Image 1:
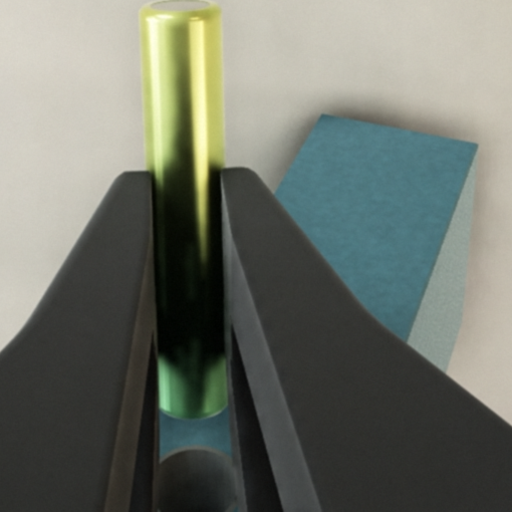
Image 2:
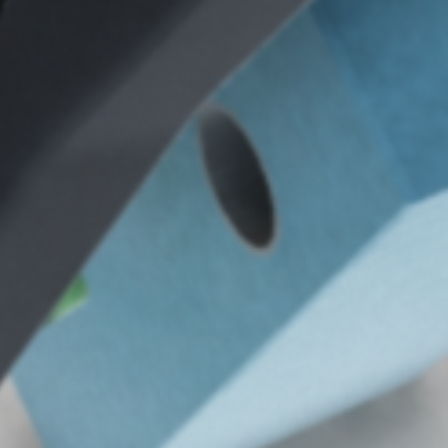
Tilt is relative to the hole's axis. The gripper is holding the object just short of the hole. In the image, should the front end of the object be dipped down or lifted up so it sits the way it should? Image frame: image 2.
down
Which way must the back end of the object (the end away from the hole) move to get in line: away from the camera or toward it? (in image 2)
Toward it
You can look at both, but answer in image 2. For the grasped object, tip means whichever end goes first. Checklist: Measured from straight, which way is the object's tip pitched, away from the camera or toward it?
The tip is pitched 13.9° toward the camera.
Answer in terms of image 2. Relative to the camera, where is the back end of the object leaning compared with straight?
Away from the camera
